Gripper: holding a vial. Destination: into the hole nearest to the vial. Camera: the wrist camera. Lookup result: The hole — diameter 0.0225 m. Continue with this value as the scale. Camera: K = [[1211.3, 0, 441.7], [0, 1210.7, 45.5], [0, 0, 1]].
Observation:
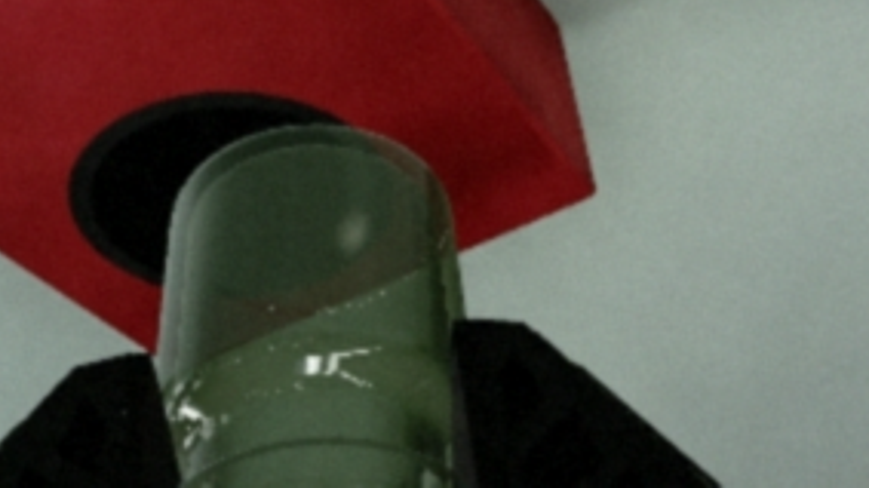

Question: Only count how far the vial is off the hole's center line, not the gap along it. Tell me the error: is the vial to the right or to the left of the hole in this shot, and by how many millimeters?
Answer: To the right, 6 millimeters
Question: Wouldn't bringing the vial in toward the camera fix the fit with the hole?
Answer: No
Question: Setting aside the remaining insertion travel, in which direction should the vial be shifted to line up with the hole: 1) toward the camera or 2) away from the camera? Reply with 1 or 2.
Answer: 2
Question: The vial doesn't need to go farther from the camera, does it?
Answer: Yes, it does.
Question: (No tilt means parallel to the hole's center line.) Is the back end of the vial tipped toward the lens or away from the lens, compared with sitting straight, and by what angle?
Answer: Toward the lens, 5°
